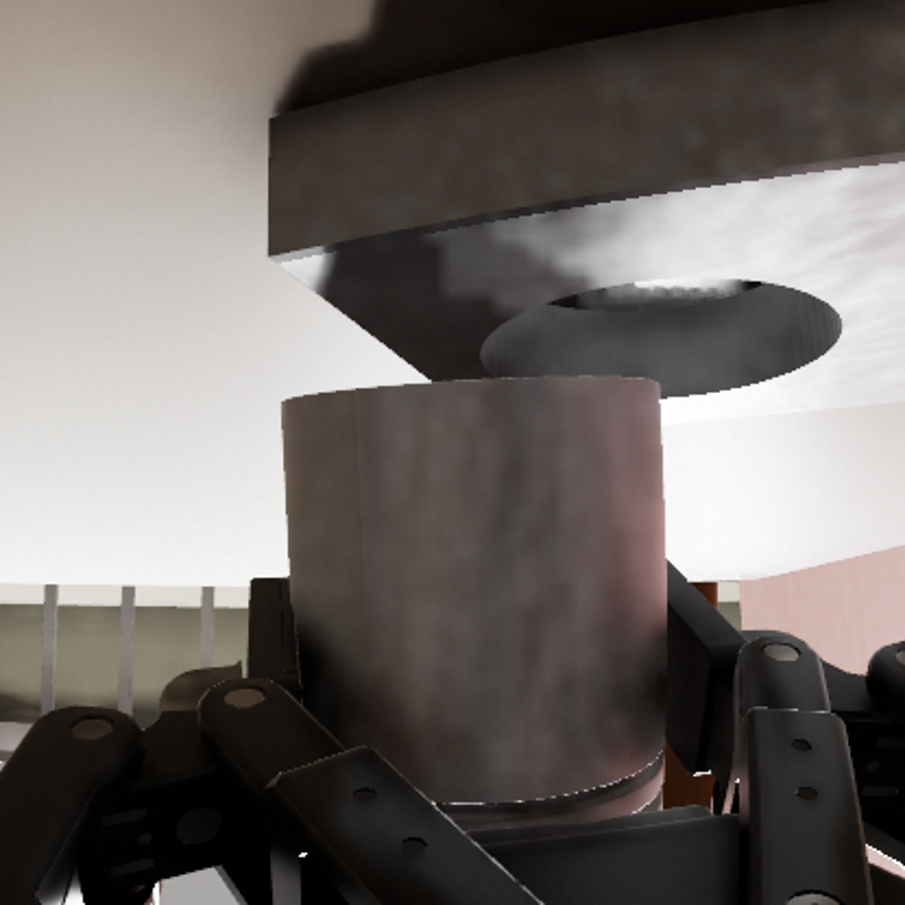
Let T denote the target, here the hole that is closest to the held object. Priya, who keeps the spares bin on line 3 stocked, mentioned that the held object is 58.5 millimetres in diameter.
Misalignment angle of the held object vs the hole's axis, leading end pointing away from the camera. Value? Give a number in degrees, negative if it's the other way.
-13
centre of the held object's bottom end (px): (469, 392)
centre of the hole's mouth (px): (662, 349)
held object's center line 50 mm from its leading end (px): (480, 710)
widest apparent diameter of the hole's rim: 363 px
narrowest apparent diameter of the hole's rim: 119 px
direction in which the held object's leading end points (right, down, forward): [-0.05, -1.00, -0.03]
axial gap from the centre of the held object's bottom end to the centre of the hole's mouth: 0.8 cm
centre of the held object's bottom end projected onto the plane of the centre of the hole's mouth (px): (467, 345)
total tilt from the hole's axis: 13 deg
